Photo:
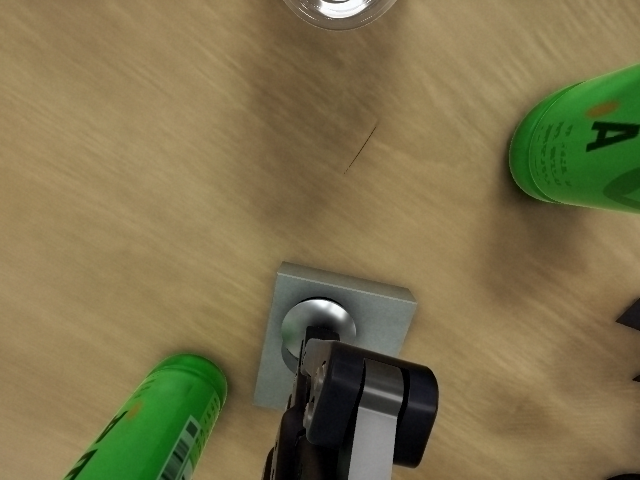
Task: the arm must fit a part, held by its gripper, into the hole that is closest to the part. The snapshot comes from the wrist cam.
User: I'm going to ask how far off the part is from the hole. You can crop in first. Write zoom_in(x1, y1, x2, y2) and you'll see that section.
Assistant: zoom_in(200, 200, 400, 400)
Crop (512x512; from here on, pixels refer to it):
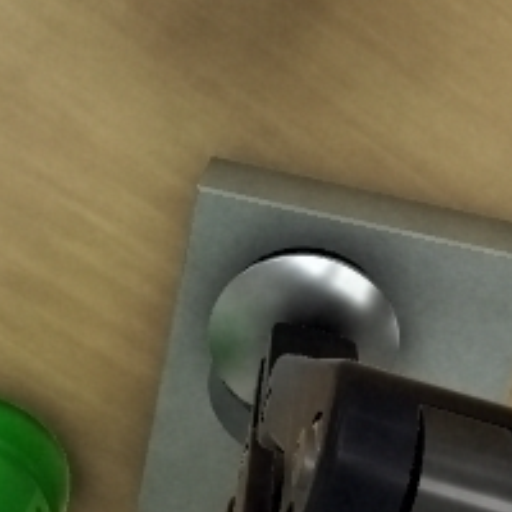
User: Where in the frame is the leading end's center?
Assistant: [304, 320]
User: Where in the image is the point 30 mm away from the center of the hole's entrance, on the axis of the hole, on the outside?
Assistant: [296, 477]
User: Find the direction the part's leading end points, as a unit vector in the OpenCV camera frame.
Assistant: [0.02, -0.27, 0.96]
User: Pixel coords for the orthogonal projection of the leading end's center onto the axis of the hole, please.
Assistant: [300, 393]
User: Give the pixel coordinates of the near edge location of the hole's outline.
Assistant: [305, 308]
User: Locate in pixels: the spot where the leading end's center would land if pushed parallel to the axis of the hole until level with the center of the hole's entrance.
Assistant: [304, 317]
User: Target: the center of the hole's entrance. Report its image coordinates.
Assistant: [301, 389]
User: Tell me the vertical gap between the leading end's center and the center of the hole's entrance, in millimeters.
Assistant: 1.5
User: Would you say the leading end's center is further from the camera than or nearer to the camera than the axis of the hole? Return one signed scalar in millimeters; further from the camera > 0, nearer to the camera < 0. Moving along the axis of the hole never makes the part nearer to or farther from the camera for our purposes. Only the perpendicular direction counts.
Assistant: -24.2
